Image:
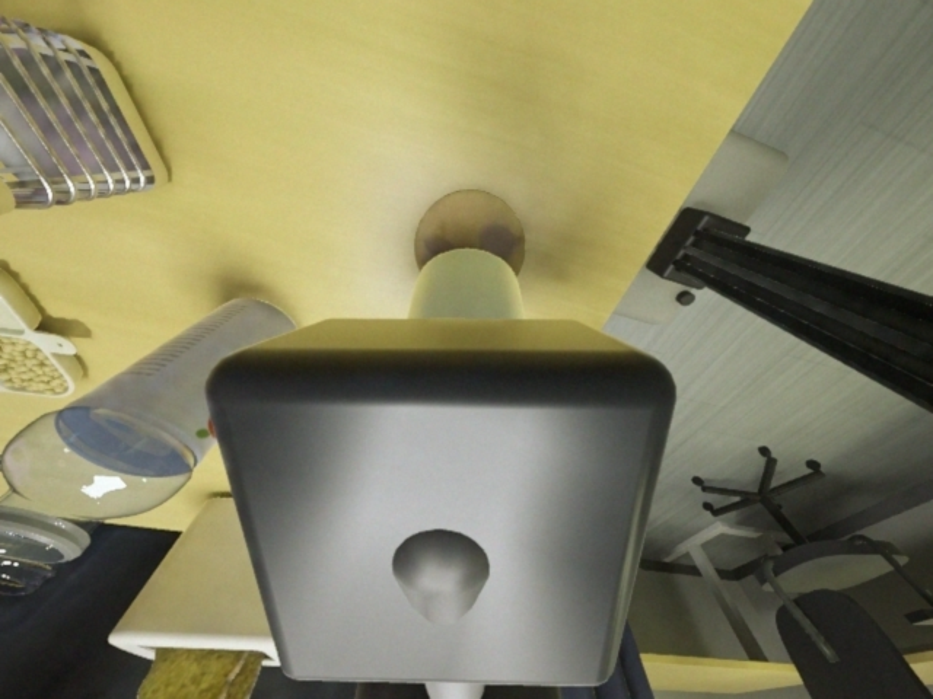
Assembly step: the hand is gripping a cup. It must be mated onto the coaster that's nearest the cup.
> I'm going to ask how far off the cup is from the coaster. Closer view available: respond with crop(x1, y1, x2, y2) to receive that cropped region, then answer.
crop(330, 80, 630, 380)
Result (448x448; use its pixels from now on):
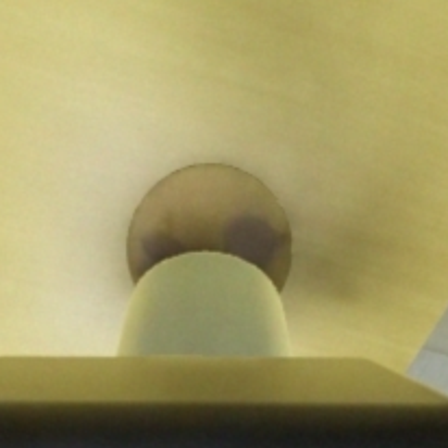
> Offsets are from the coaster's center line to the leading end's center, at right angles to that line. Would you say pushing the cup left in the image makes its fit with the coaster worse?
Yes
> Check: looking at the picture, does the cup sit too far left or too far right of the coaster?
Too far left
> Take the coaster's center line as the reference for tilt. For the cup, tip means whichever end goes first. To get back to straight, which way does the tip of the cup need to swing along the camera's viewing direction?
Away from the camera
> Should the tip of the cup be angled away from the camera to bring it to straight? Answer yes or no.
yes
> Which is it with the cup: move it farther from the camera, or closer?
Move it closer to the camera, 23.9 mm.
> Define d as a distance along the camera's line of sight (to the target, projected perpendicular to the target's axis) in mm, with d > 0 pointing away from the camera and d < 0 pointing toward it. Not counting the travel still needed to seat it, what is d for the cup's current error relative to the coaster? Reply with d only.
23.9
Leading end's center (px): (204, 320)
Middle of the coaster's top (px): (209, 258)
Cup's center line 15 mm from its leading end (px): (204, 339)
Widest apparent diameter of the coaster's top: 171 px
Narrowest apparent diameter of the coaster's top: 167 px
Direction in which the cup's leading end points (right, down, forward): [0.01, -0.76, 0.65]
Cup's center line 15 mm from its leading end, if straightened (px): (204, 333)
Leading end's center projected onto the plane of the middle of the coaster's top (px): (205, 301)
